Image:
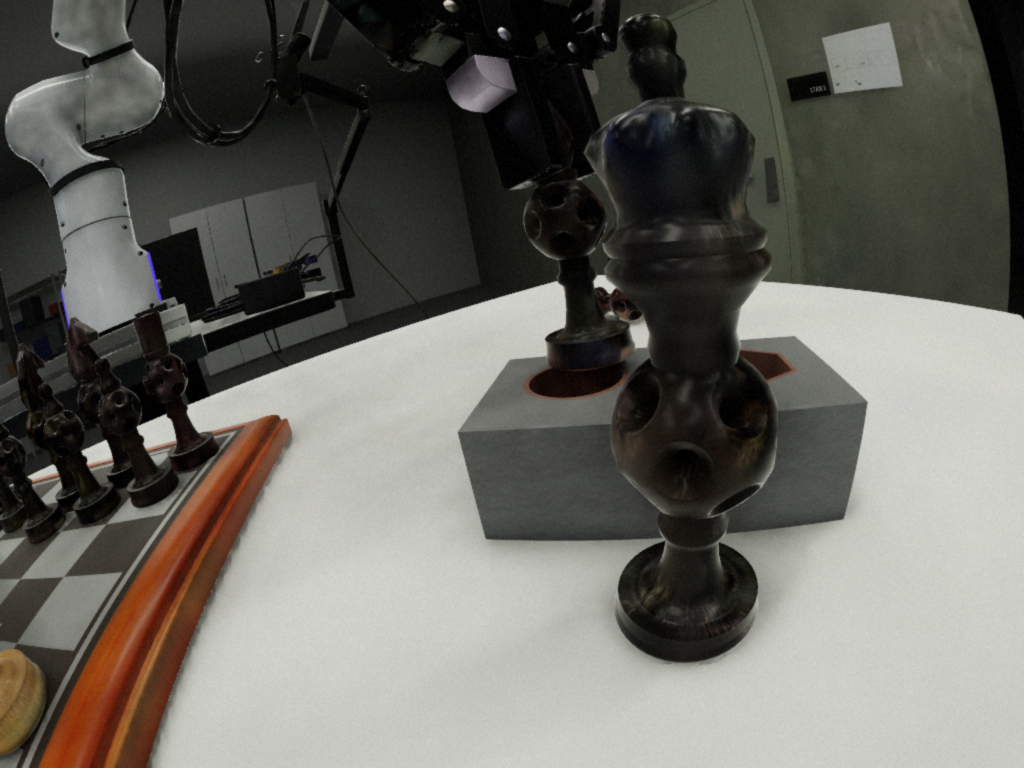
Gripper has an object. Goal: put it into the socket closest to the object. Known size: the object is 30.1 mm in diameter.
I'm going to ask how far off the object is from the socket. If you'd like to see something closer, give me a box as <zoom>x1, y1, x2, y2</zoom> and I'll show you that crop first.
<zoom>440, 160, 750, 470</zoom>
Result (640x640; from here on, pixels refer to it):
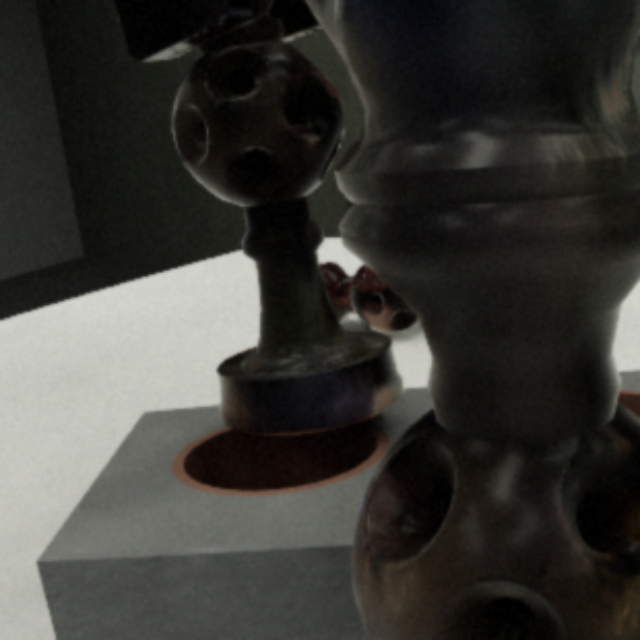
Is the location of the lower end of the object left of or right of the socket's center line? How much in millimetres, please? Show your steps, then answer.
Bottom at (312, 406), socket at (280, 450)
Gap along the axis ≈ 4.4 mm
Pushed straight in, it lands at (315, 431)
Its miss has a component of 37.9 px right
Scale that way ≈ 6.2 px/mm
Offset = 37.9 / 6.2 = 6.1 mm
Answer: Right, 6.1 mm
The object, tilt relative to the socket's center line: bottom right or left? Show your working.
Bottom at (312, 406)
50 mm back along its center line: (255, 98)
If it were straight, that would be at (268, 95)
The difference has a component of 12.9 px left
At about 6.56 px/mm, that's 12.9 / 6.56 = 2.0 mm
Its top leans asin(2.0 / 50) = 2° that way, so its bottom points right
Answer: Right
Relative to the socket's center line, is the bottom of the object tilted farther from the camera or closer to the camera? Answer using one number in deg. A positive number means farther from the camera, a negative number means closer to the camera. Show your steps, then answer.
If it were straight, the object would be seen about 72° from end-on
It's seen about 74° from end-on
Its top leans 74 - 72 = 2° farther from the camera, so its bottom points closer to the camera
Answer: -2
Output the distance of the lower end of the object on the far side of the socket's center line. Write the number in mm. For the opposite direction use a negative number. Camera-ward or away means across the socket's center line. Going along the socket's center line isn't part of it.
6.6
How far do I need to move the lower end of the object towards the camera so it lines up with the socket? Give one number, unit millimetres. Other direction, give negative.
6.6
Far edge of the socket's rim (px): (277, 419)
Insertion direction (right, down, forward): [0.17, 0.92, 0.34]
